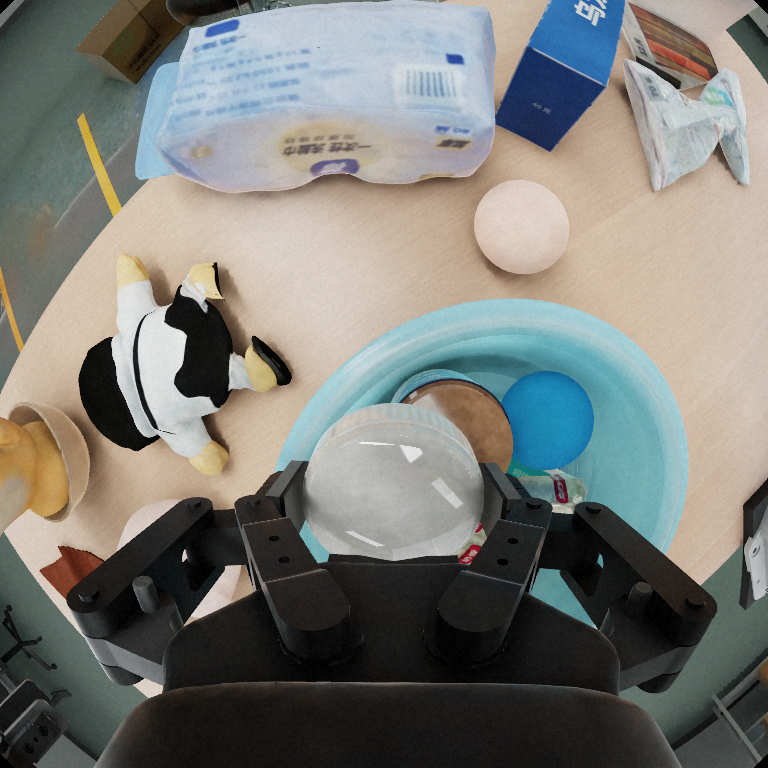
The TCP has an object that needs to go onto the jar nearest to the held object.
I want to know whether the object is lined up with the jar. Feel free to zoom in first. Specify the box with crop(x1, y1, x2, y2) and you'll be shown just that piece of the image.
crop(240, 290, 590, 640)
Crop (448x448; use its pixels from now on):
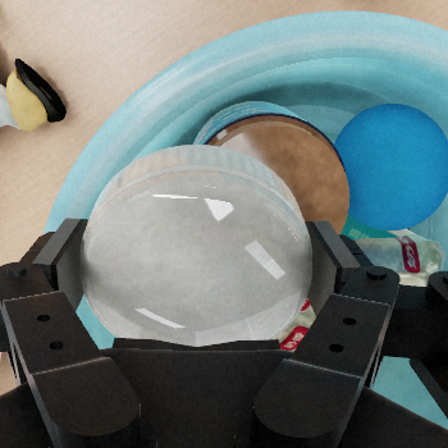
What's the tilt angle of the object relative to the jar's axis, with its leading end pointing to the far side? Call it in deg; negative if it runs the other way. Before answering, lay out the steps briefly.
If it were straight, the object would be seen about 23° from end-on
It's seen about 34° from end-on
Its back end leans 34 - 23 = 11° to the far side, so its leading end points to the near side
Final answer: -11
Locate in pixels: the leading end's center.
(196, 243)
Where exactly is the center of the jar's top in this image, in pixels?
(272, 206)
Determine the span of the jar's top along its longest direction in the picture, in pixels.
161 px
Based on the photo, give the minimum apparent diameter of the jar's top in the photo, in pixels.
149 px
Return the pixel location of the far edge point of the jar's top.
(284, 276)
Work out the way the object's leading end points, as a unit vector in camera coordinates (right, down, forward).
[0.02, -0.33, 0.94]
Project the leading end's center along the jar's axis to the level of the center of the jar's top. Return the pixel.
(197, 214)
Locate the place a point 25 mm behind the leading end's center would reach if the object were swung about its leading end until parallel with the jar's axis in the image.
(195, 277)
